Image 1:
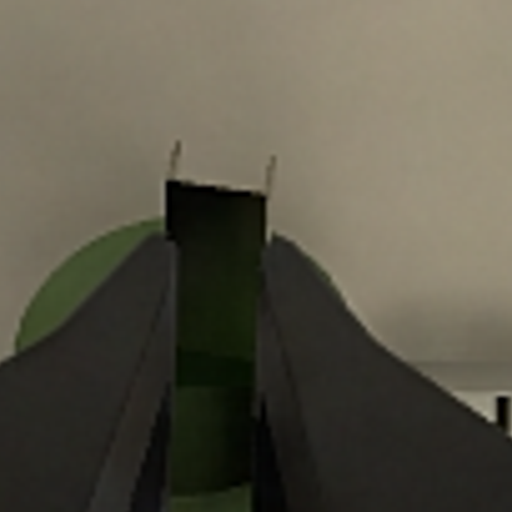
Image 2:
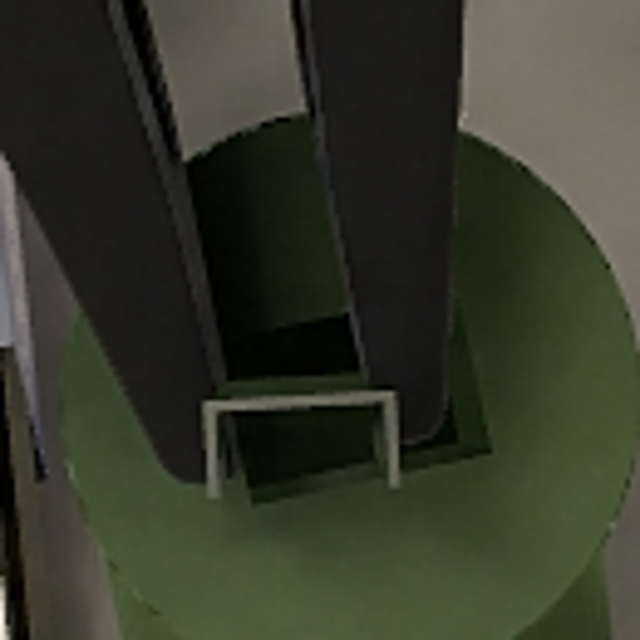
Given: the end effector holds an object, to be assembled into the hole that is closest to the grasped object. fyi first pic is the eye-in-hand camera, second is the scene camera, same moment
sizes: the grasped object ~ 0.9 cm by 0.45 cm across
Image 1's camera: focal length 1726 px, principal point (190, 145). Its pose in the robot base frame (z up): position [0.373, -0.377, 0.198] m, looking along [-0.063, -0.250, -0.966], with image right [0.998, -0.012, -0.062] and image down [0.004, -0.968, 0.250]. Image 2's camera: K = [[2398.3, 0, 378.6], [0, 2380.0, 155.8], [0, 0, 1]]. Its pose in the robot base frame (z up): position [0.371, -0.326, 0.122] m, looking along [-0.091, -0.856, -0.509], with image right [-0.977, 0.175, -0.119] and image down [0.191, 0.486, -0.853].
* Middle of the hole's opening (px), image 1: (183, 346)
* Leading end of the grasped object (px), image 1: (216, 335)
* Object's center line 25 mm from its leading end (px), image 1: (221, 167)
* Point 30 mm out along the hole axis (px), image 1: (161, 144)
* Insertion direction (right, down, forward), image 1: [0.06, 0.66, 0.75]
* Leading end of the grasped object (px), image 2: (302, 415)
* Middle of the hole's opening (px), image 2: (355, 397)
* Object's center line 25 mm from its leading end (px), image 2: (302, 443)
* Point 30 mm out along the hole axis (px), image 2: (410, 413)
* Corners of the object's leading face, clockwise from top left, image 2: (221, 381), (378, 372), (382, 450), (225, 459)
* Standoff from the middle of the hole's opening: 1.4 mm
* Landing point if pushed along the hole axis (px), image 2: (300, 415)
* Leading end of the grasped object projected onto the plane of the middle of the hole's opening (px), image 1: (217, 343)

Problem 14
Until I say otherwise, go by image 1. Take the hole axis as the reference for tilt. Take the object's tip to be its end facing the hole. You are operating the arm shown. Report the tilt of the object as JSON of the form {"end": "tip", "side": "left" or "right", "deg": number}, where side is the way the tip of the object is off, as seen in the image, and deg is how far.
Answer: {"end": "tip", "side": "left", "deg": 4}

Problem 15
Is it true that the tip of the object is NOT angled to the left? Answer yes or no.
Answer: no

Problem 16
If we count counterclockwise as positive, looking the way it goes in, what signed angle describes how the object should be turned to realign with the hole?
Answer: 9°

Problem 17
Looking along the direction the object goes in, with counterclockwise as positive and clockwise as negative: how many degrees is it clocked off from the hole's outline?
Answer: -9°

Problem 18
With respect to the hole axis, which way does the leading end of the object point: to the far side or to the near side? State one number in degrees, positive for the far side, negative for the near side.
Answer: 0

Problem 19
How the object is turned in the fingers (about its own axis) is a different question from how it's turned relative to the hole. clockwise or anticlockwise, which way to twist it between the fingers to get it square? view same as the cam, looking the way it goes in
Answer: anticlockwise

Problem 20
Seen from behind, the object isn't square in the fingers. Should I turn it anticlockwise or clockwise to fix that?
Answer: anticlockwise

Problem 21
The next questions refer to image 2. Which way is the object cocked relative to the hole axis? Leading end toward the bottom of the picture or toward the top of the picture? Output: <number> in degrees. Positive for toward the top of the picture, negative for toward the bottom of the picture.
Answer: +1
